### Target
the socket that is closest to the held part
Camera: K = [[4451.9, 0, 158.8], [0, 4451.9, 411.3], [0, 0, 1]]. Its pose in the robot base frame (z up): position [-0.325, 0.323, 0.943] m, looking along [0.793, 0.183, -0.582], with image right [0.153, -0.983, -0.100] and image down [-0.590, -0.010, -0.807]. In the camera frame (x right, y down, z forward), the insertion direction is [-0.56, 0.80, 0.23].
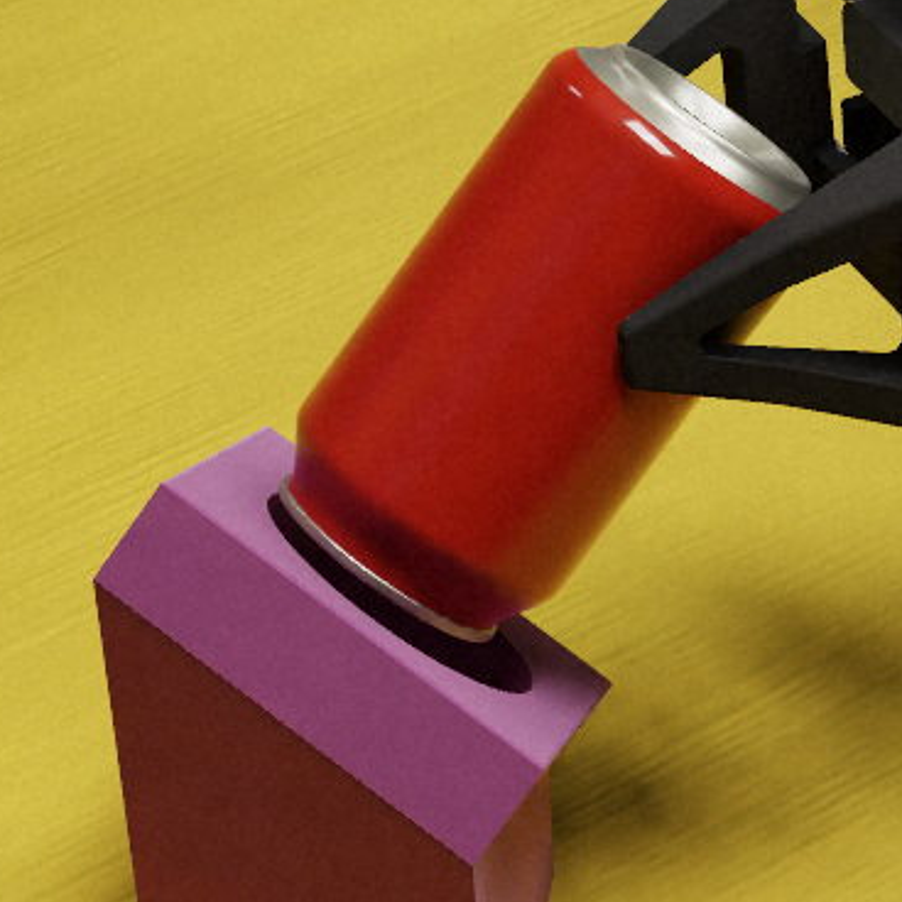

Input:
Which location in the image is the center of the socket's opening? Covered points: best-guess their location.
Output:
[400, 592]
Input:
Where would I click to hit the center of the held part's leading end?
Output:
[382, 564]
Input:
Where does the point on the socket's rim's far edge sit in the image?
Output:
[421, 563]
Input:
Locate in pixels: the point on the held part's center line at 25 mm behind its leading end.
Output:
[453, 467]
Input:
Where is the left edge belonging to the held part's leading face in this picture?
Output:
[277, 487]
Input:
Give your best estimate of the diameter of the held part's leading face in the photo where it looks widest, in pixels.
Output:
262 px
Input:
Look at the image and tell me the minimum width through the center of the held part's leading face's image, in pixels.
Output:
58 px
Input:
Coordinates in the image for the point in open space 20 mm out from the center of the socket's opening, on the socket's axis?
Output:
[456, 515]
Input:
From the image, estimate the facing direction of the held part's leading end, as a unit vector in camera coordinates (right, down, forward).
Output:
[-0.56, 0.80, 0.22]
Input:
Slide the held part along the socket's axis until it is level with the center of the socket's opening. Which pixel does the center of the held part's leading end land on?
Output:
[376, 573]
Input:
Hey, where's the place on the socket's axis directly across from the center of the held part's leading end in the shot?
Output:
[406, 583]
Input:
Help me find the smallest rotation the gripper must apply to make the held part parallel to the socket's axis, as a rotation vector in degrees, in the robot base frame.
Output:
[0, 0, 0]
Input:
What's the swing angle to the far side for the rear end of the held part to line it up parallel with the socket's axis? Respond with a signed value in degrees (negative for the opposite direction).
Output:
0
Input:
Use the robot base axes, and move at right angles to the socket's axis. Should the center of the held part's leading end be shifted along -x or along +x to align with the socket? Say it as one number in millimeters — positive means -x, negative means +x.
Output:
3
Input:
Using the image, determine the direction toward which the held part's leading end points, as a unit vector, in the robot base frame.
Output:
[-0.38, 0.59, -0.72]
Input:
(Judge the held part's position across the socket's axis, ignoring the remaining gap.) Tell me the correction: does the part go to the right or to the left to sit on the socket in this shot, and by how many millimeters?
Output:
To the right, 6 millimeters
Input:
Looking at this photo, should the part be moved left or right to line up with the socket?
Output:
It should be moved right.
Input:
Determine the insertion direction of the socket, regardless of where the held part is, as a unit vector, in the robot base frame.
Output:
[-0.38, 0.59, -0.72]
